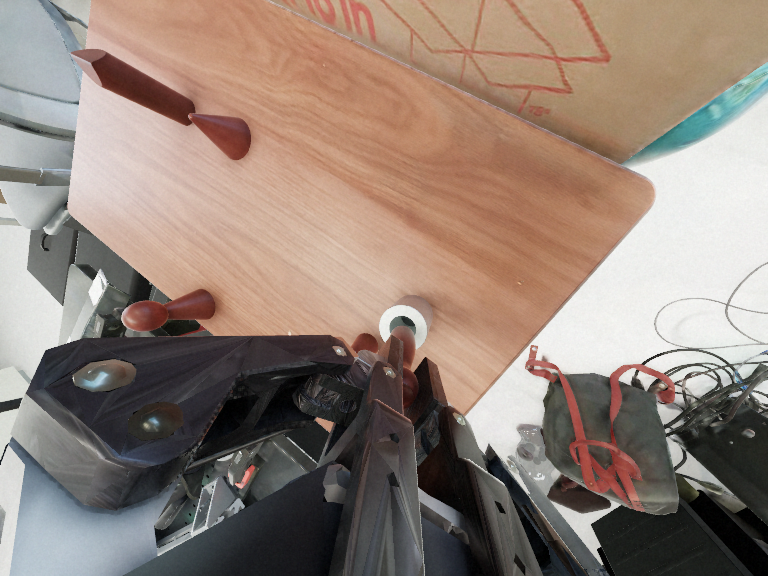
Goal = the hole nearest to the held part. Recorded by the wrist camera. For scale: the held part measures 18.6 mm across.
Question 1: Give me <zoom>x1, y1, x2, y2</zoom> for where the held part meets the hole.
<zoom>350, 280, 450, 380</zoom>
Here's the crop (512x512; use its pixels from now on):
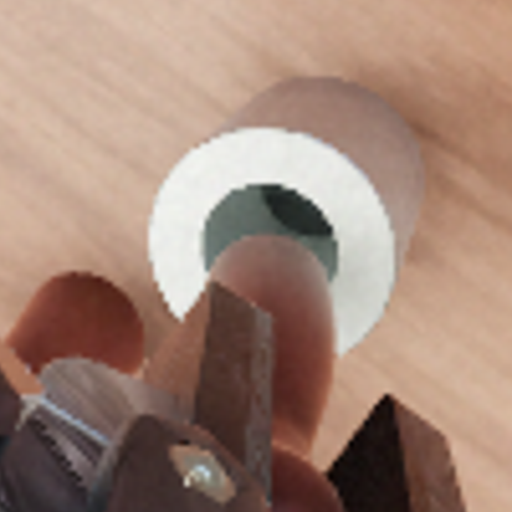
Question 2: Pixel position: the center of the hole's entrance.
[268, 251]
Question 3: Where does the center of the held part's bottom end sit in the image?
[267, 291]
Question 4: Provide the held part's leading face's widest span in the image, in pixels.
125 px
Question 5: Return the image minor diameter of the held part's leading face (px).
117 px
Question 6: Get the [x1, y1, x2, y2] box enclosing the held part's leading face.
[205, 232, 329, 350]
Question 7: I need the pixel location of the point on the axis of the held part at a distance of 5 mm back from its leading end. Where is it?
[266, 304]
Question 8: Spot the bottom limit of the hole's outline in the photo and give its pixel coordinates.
[267, 318]
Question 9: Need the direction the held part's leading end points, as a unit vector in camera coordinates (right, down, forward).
[0.10, -0.15, 0.98]
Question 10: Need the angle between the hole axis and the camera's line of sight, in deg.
23 degrees
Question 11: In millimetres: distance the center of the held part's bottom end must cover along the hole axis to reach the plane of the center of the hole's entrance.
3 mm
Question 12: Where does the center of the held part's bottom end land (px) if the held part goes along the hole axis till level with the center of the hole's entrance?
[271, 285]
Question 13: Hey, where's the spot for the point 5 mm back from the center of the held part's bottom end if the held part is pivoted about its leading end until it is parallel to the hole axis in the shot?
[259, 304]
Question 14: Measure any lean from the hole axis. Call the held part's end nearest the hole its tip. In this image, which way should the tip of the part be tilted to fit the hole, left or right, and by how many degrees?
Right, 11 degrees
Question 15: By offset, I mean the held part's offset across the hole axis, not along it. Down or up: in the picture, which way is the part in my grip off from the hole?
down
